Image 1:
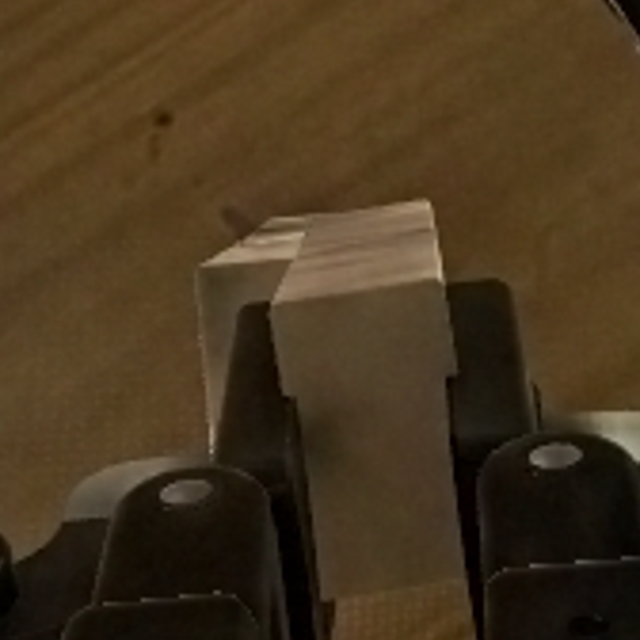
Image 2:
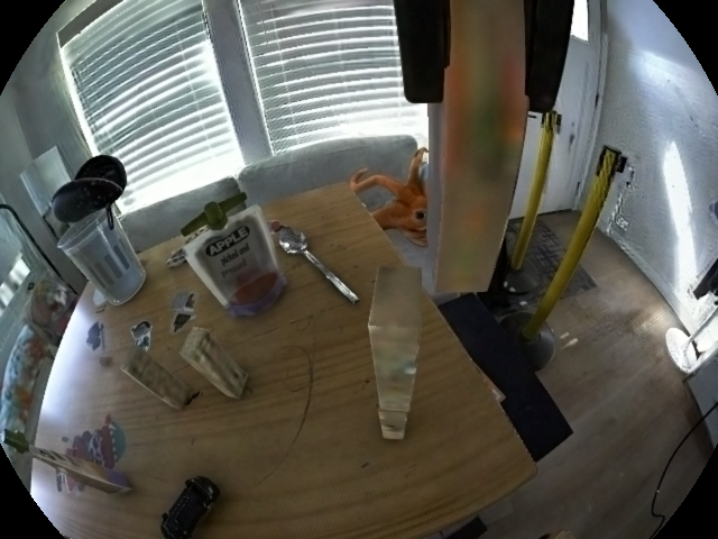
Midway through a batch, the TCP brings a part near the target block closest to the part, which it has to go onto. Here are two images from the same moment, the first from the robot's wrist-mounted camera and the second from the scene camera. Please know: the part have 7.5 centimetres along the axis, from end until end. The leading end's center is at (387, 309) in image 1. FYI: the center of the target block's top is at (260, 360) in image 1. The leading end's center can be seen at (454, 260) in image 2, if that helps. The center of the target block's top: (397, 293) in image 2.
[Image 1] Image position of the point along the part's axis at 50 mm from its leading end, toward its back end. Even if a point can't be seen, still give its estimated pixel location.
(385, 380)
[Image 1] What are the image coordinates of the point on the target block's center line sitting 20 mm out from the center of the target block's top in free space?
(247, 382)
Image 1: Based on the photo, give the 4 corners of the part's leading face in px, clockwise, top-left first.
(309, 217), (429, 198), (465, 403), (343, 422)
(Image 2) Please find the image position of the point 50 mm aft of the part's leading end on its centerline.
(471, 79)
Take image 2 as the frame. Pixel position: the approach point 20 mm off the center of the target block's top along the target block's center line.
(395, 240)
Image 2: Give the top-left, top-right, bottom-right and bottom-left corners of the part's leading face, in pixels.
(426, 234), (470, 233), (487, 292), (433, 294)
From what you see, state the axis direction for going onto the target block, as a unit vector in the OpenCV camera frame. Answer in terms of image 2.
[0.12, 0.72, 0.68]
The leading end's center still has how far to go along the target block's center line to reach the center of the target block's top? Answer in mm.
8.8 mm
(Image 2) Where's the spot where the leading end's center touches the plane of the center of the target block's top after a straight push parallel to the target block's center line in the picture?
(451, 281)
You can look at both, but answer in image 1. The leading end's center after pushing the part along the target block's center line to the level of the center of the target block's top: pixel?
(388, 302)
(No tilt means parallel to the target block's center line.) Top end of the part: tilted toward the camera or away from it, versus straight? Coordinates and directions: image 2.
Toward
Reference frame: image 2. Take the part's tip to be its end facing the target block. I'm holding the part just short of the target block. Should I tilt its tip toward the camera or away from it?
Toward the camera.
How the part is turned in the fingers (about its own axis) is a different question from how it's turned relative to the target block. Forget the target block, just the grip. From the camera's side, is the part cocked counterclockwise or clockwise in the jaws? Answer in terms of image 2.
counterclockwise
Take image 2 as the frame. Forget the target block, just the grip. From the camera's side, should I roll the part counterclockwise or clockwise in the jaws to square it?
clockwise
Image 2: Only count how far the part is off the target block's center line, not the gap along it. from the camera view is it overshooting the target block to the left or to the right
to the right
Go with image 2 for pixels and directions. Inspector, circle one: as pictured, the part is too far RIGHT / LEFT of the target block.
Right
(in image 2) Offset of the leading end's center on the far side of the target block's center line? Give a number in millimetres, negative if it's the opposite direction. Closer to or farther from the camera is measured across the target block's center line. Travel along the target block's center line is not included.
6.7
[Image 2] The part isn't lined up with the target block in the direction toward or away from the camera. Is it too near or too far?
Too far
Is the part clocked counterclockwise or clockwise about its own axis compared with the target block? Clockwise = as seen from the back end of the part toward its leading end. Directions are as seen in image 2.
Counterclockwise
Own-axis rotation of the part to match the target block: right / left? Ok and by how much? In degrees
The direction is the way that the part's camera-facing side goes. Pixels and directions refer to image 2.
Left, 3 degrees
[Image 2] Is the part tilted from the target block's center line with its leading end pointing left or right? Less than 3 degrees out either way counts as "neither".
neither
